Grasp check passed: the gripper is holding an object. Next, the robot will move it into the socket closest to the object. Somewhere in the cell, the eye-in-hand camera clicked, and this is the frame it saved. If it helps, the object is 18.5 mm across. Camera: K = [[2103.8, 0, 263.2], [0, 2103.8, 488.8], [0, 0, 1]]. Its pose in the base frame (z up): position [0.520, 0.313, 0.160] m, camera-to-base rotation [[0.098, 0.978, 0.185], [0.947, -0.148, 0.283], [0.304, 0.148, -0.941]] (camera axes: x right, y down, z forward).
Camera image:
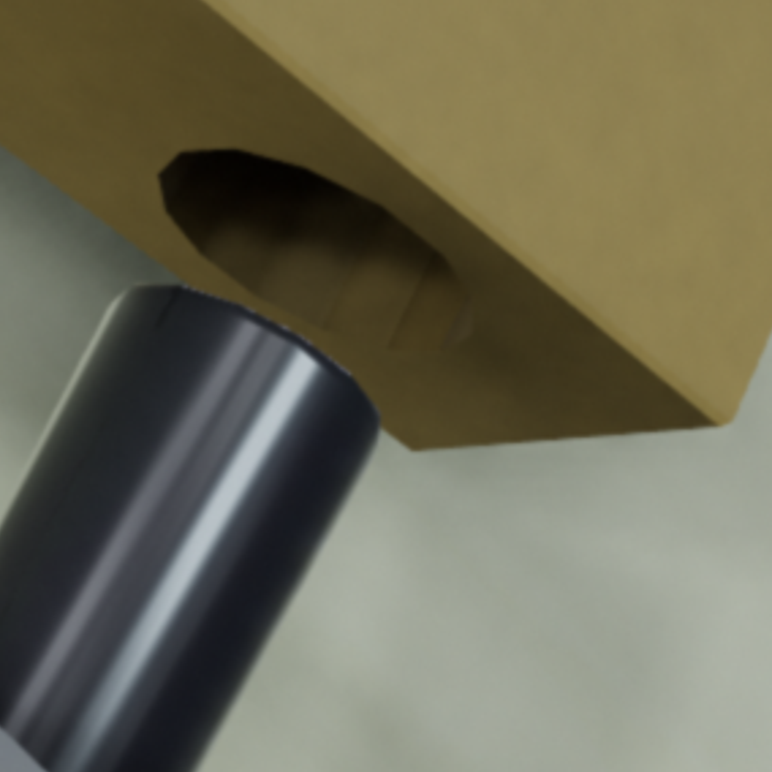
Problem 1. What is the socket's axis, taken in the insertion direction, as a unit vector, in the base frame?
[-0.74, 0.62, -0.27]
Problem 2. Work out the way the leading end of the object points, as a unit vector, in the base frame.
[-0.73, 0.63, -0.26]
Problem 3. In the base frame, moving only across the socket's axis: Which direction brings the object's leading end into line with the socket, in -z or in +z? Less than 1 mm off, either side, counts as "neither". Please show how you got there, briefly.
Move right ≈ 0.4 mm, along [0.54, 0.78, 0.31]
Move away from the camera ≈ 5.8 mm, along [0.40, 0.08, -0.91]
z: 0.4 × 0.31 + 5.8 × -0.91 = -5.2 mm
Answer: -z
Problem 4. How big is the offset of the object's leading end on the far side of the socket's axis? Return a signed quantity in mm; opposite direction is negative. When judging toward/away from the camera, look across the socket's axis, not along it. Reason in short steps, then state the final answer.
Leading end at (250, 365), socket at (314, 255)
Gap along the axis ≈ 10.9 mm
Pushed straight in, it lands at (326, 219)
Its miss has a component of 36.9 px toward the camera
Scale that way ≈ 6.33 px/mm
Offset = 36.9 / 6.33 = 5.8 mm
Answer: -5.8
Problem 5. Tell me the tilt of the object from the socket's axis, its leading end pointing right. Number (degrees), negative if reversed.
1
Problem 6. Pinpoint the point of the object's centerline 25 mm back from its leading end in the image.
(56, 726)
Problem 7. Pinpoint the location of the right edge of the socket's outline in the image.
(470, 336)
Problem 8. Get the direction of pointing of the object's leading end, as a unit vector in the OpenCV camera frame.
[0.45, -0.85, 0.28]
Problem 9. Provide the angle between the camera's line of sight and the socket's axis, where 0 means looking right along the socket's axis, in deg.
67 degrees
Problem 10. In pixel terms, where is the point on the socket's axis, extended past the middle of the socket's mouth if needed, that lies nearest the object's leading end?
(241, 396)
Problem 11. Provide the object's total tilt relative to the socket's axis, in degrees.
1 degree
